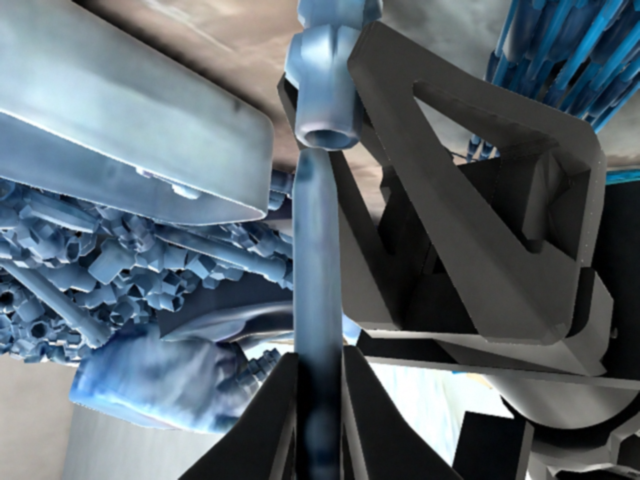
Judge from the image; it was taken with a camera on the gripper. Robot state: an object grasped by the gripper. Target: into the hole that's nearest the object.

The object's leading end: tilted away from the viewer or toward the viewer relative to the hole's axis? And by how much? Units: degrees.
away, 0.5 degrees

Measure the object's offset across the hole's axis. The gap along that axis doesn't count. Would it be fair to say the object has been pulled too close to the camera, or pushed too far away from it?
pushed

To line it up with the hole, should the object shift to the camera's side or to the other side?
the camera's side

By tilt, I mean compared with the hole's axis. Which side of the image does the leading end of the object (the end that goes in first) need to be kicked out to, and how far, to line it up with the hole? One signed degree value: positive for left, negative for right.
-6.4°

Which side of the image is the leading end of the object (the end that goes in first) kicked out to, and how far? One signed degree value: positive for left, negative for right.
6.4°
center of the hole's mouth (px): (327, 138)
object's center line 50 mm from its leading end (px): (319, 372)
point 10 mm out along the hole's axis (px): (323, 180)
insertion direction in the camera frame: [0.08, -0.98, 0.20]
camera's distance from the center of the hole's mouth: 12.4 cm
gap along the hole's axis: 2.2 mm
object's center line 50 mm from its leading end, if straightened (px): (293, 371)
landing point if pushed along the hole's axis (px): (314, 144)
